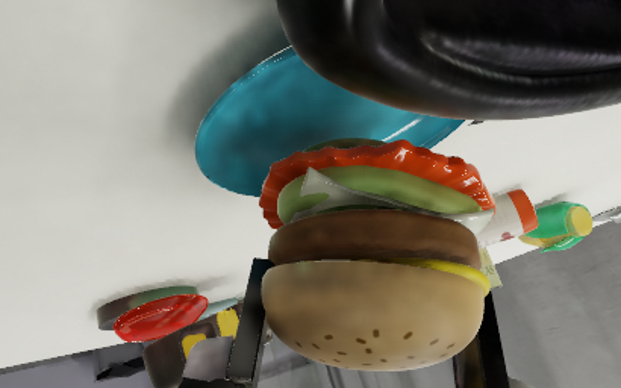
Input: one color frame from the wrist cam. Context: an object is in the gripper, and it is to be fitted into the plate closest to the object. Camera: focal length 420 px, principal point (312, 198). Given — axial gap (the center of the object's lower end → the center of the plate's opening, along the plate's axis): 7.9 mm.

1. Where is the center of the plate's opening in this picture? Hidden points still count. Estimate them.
(346, 135)
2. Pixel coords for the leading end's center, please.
(355, 170)
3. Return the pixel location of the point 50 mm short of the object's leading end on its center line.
(351, 311)
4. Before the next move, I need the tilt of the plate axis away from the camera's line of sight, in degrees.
63 degrees
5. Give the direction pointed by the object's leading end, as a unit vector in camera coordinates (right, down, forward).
[0.07, -0.90, 0.43]
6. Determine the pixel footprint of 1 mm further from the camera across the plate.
1.3
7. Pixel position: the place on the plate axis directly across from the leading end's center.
(353, 155)
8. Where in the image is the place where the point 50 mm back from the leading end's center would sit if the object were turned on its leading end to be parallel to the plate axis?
(403, 308)
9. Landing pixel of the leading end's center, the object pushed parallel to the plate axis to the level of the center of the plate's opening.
(349, 151)
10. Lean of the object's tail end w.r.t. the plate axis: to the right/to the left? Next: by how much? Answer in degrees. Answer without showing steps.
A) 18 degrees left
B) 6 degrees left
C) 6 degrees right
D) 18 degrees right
A
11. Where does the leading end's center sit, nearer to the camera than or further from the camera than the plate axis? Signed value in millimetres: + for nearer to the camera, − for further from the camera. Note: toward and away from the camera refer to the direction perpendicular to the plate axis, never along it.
-13.3
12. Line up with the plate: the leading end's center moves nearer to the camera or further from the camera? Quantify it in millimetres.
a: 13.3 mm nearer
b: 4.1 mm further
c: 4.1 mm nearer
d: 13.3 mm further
a
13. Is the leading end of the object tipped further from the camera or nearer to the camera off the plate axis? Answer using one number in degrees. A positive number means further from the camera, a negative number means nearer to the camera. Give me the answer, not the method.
10
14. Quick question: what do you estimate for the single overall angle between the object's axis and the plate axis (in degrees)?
20 degrees
